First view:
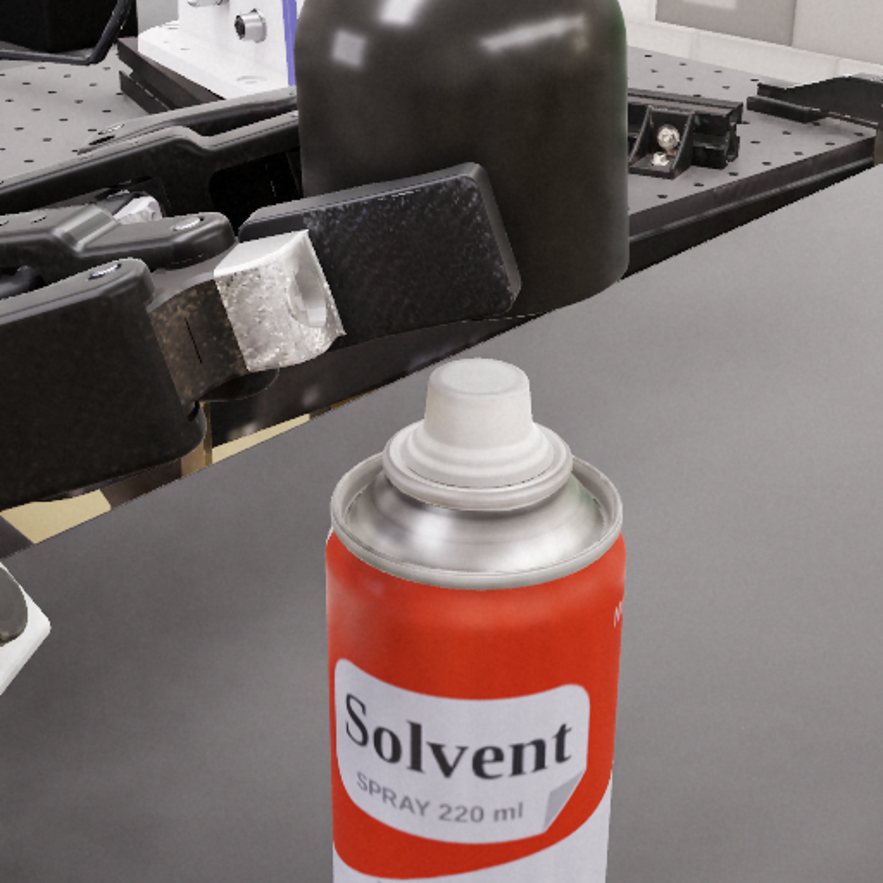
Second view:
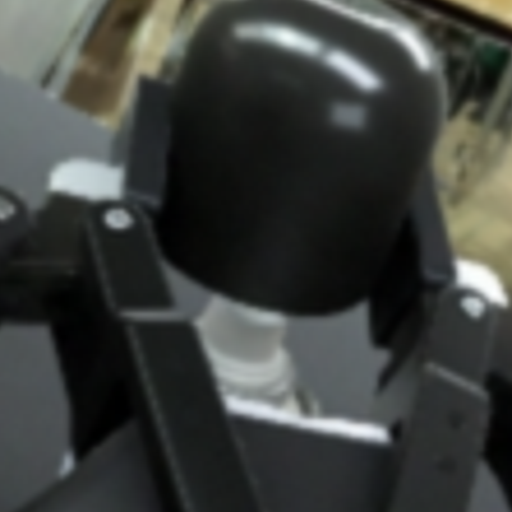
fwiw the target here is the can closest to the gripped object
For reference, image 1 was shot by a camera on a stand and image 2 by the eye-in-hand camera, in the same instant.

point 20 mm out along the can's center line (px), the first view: [481, 262]
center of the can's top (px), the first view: [479, 376]
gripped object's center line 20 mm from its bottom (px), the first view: [463, 144]
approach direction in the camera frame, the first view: [-0.01, 0.89, 0.45]
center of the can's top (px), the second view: [252, 304]
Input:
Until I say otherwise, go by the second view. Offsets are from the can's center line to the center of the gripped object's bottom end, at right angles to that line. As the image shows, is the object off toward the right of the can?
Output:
No
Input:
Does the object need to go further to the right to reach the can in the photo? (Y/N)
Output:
Y
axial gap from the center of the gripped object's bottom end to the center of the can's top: 17.4 mm
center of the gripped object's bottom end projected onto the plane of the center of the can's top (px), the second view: [224, 306]
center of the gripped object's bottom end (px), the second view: [253, 237]
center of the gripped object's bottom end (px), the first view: [468, 262]
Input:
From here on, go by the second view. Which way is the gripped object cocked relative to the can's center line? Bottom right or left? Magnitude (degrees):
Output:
1 degree left
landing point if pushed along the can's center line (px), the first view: [466, 358]
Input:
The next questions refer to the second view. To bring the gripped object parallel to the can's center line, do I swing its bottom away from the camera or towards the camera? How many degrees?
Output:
3 degrees towards
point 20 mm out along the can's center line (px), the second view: [285, 226]
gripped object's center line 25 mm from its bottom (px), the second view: [296, 131]
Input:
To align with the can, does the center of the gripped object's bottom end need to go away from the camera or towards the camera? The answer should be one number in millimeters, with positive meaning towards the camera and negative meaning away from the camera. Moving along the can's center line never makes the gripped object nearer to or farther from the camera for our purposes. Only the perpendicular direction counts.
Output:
-5.1
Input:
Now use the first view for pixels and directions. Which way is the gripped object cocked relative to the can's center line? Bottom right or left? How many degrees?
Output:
3 degrees right
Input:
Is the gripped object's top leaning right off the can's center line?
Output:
no
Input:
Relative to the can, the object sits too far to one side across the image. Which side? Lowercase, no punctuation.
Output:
left
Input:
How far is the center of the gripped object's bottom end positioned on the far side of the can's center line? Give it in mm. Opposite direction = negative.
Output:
+7.0
